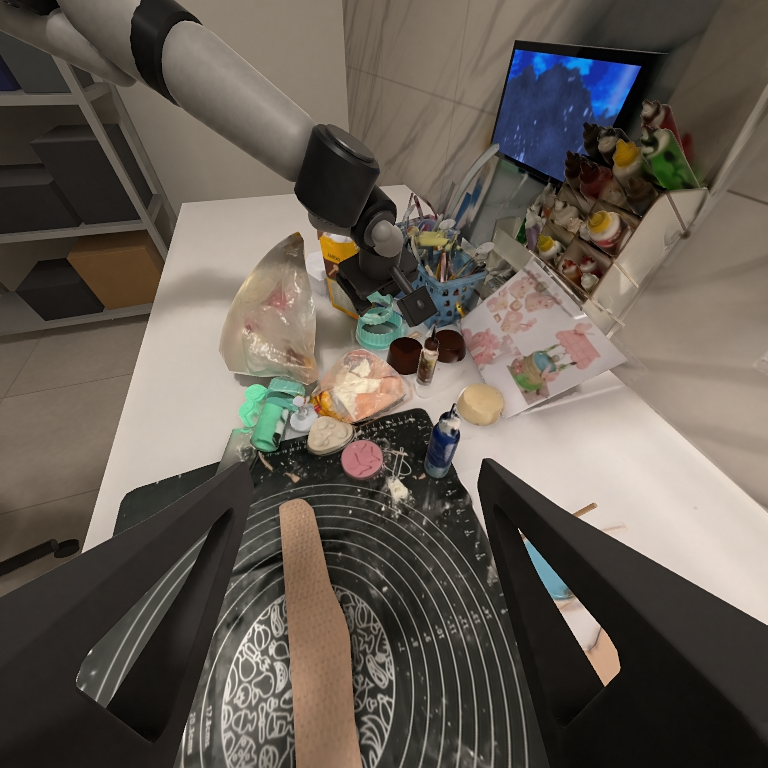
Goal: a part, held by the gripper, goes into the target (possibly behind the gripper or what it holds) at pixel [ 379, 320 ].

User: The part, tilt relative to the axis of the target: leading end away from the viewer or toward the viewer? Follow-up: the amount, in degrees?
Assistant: Away, 6°

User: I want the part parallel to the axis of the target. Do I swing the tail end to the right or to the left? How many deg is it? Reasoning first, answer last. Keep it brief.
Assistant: Leading end at (375, 312)
20 mm back along its center line: (374, 303)
If it were straight, that would be at (376, 303)
The difference has a component of 1.8 px to the left
At about 0.57 px/mm, that's 1.8 / 0.57 = 3.2 mm
Its tail end leans asin(3.2 / 20) = 9° that way, so its leading end points to the right
So: Right, 9°

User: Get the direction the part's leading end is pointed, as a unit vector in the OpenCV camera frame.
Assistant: [0.13, 0.57, 0.81]

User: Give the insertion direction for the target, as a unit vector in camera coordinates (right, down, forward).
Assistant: [-0.02, 0.65, 0.76]

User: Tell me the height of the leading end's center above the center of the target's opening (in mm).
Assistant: 9.3 mm

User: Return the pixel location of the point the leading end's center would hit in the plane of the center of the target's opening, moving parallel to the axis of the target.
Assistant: (375, 316)

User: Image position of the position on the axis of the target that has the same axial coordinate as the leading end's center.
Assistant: (379, 316)
